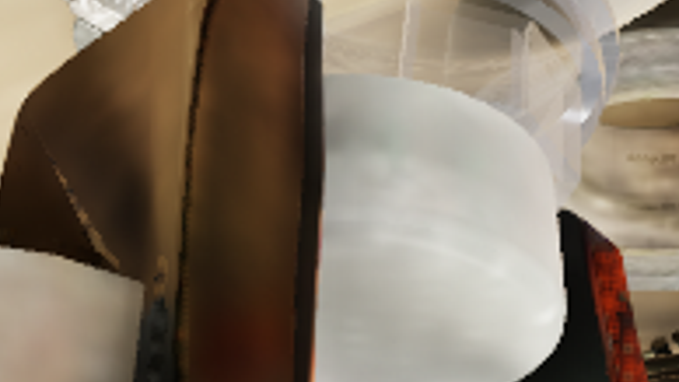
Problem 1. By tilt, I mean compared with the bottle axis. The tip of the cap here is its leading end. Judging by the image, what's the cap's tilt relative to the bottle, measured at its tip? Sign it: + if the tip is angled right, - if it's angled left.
-3°

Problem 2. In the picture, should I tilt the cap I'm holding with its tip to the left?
No

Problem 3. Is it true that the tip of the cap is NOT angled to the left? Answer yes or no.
no

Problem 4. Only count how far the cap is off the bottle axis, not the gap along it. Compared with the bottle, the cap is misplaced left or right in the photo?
Left

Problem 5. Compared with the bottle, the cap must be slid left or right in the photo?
Right
